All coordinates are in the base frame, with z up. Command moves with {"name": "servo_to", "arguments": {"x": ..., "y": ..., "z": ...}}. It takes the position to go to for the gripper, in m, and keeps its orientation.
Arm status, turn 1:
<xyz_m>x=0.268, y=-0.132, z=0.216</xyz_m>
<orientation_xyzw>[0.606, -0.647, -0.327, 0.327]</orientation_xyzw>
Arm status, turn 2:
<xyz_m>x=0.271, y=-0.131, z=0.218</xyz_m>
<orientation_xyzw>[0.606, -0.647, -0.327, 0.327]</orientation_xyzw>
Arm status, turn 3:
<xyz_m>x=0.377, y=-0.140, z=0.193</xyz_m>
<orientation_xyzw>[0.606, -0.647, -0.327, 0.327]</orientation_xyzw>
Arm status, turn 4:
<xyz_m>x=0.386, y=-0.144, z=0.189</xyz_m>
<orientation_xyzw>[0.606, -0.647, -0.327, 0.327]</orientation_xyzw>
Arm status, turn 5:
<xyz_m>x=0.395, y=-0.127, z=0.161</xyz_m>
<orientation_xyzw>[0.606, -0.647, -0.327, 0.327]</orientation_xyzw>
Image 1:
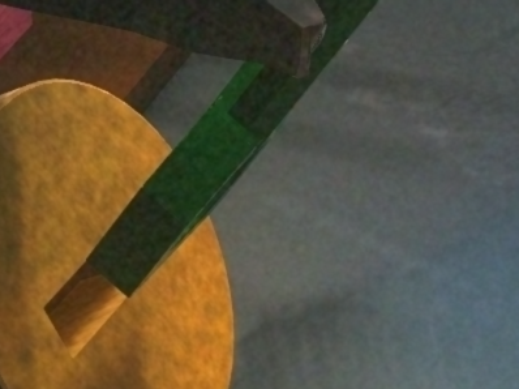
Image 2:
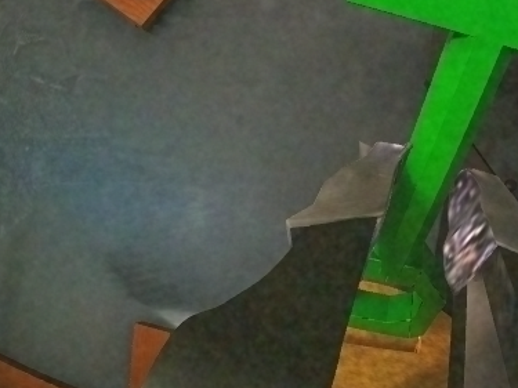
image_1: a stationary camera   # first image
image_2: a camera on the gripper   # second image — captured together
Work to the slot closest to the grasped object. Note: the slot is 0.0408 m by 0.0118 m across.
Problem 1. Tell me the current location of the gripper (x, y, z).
x=0.395, y=-0.127, z=0.161
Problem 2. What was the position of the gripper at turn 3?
x=0.377, y=-0.140, z=0.193
